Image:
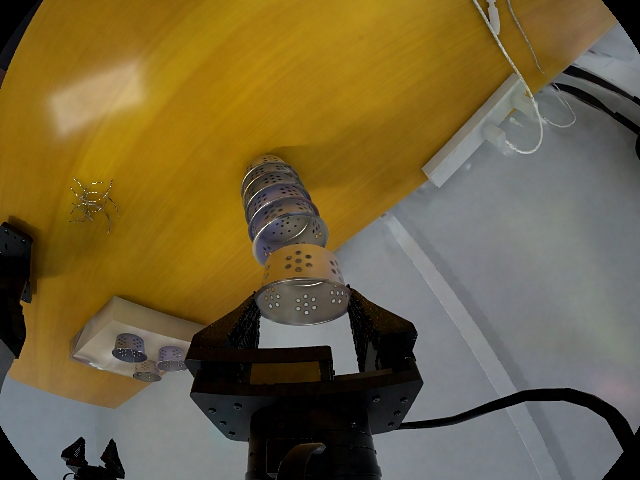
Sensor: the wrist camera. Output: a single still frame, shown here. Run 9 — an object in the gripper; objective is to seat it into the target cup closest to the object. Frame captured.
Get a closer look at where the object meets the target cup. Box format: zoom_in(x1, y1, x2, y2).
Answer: zoom_in(200, 160, 380, 340)
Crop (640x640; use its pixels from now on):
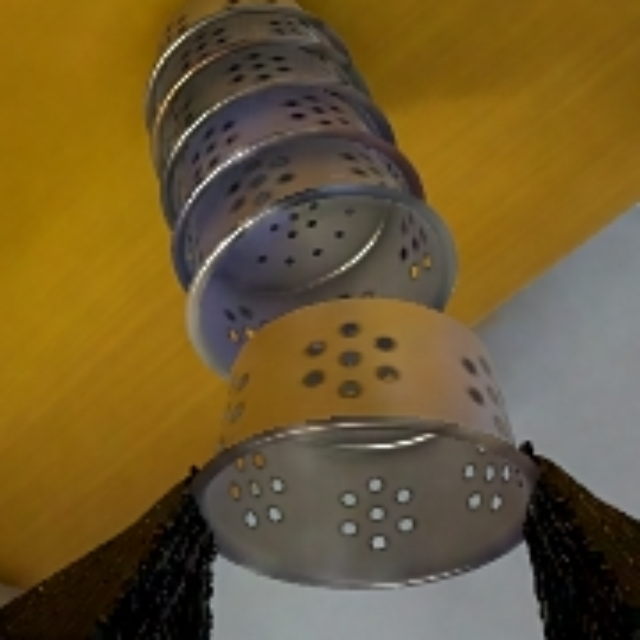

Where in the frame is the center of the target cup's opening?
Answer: (327, 300)

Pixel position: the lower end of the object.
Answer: (363, 379)

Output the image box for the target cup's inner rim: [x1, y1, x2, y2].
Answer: [200, 197, 447, 386]

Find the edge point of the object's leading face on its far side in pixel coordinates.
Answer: (388, 446)

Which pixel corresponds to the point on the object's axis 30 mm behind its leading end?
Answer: (366, 495)

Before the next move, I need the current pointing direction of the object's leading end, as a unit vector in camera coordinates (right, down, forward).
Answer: [-0.07, -0.74, 0.67]

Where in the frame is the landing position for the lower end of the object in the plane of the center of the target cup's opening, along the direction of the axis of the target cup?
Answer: (321, 273)

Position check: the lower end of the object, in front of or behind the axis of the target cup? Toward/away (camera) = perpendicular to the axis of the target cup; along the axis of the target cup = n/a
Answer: In front

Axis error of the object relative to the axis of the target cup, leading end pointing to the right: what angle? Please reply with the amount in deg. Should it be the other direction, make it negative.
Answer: +16

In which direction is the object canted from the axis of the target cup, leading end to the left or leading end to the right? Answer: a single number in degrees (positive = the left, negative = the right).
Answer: -16
